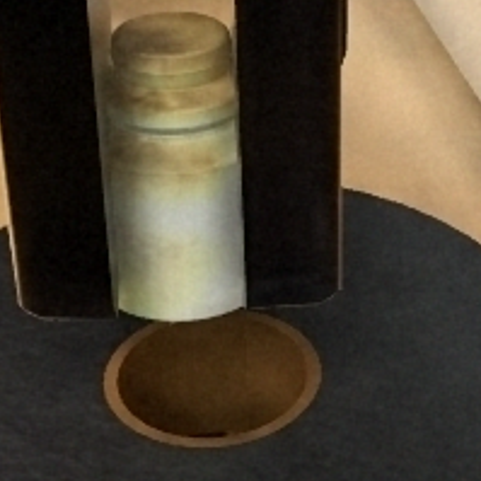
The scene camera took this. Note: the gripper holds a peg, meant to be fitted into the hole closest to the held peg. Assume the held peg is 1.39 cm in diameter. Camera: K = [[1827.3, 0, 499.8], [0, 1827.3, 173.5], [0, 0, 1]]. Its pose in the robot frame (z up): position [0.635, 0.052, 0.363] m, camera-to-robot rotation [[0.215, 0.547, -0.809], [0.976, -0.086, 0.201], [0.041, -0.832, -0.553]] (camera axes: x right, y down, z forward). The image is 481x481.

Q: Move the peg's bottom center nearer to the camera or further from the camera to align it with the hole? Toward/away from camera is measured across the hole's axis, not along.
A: Nearer
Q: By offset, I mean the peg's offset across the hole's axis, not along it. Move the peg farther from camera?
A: No
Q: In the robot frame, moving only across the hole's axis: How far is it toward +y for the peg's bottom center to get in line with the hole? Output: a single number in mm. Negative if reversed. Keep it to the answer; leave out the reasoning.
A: +2
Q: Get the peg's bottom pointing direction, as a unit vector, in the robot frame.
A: [0.11, -0.01, -0.99]
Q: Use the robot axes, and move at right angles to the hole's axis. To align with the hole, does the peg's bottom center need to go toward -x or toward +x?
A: +x
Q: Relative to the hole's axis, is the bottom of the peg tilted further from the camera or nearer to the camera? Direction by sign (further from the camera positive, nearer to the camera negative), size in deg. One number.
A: -6
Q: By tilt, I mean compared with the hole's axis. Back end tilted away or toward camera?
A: away
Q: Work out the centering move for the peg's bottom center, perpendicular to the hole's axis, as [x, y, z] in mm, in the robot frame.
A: [3.7, 1.5, 0.0]
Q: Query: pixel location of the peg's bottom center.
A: (184, 279)
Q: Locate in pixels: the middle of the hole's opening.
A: (213, 374)
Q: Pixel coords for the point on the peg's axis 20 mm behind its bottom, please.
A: (171, 40)
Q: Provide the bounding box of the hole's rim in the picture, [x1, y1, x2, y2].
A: [117, 316, 308, 438]
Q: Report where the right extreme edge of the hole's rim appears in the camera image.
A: (308, 366)
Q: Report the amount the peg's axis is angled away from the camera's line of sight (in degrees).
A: 60°
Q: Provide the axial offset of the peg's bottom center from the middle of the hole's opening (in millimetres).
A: 7 mm
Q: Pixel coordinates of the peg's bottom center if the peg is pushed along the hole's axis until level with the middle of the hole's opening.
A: (189, 347)
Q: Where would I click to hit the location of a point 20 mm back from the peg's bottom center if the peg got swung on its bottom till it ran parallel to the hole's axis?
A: (169, 54)
